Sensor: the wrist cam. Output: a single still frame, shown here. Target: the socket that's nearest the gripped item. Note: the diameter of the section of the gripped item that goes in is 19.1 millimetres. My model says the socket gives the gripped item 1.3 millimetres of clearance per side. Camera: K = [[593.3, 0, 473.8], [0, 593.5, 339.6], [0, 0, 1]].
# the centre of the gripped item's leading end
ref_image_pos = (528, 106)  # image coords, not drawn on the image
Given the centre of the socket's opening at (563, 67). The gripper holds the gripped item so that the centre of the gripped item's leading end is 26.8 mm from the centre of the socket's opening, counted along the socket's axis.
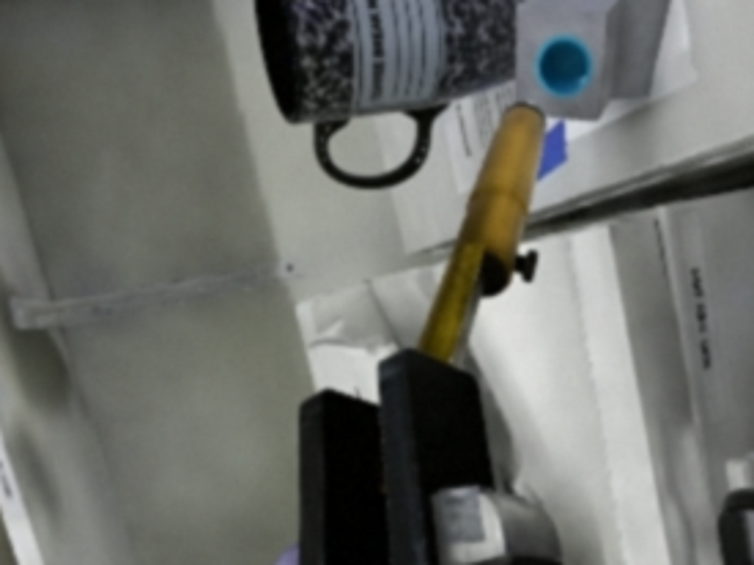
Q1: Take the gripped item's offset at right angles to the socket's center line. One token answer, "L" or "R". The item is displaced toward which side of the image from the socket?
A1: L
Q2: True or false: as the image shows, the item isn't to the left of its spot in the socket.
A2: False
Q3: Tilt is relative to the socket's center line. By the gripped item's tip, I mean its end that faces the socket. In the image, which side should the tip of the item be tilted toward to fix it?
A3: Right
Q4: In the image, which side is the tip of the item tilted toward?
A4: Left
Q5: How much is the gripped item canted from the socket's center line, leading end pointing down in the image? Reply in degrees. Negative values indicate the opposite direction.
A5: -1
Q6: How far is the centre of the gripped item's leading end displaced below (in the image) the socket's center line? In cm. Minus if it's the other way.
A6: 0.92
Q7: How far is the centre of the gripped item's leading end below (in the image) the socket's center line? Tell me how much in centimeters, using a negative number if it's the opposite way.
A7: 0.92
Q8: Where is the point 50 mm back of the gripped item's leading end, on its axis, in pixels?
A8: (513, 158)
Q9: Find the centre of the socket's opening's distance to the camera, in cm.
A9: 28.9 cm
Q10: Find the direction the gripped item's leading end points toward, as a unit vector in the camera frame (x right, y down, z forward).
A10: [0.18, -0.66, 0.73]
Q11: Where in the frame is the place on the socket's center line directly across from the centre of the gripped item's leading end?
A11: (547, 85)
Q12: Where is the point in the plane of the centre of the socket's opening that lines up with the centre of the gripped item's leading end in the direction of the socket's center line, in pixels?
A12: (545, 87)
